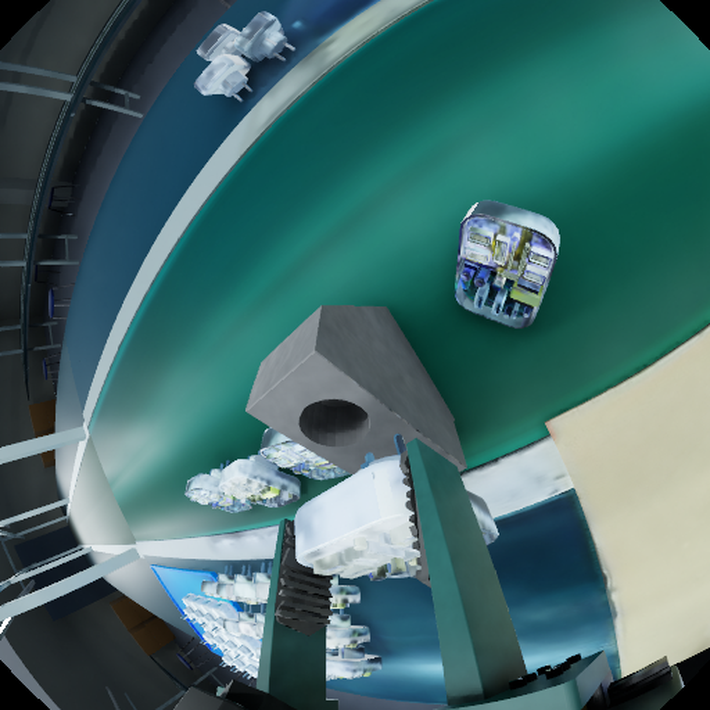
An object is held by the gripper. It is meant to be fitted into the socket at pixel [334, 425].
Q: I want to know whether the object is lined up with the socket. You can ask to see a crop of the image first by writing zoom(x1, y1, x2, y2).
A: zoom(220, 310, 480, 570)
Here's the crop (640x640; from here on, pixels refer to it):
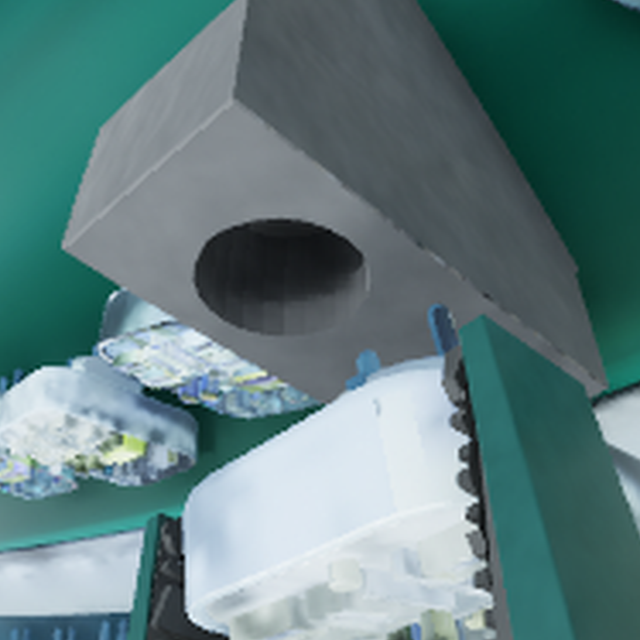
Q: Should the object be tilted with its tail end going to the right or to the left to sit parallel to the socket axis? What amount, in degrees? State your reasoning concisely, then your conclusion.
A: Leading end at (400, 330)
50 mm back along its center line: (454, 555)
If it were straight, that would be at (421, 557)
The difference has a component of 33.3 px to the right
At about 5.95 px/mm, that's 33.3 / 5.95 = 5.6 mm
Its tail end leans asin(5.6 / 50) = 6° that way, so its leading end points to the left
So: left, 6 deg
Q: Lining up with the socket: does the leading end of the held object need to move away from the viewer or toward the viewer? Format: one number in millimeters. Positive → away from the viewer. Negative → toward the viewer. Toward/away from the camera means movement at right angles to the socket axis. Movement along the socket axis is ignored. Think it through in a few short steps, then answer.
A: Leading end at (400, 330), socket at (281, 282)
Gap along the axis ≈ 18.5 mm
Pushed straight in, it lands at (394, 264)
Its miss has a component of 14.3 px toward the viewer
Scale that way ≈ 3.01 px/mm
Offset = 14.3 / 3.01 = 4.8 mm
So: 4.8
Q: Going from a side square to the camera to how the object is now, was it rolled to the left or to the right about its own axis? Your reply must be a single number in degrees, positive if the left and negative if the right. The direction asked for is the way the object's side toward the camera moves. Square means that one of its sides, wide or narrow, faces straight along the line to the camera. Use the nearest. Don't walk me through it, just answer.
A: 32
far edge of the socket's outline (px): (287, 337)
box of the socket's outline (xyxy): [193, 218, 370, 336]
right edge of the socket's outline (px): (371, 279)
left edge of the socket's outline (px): (192, 283)
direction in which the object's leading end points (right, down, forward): [-0.13, -0.59, 0.79]
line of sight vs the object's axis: 54 deg
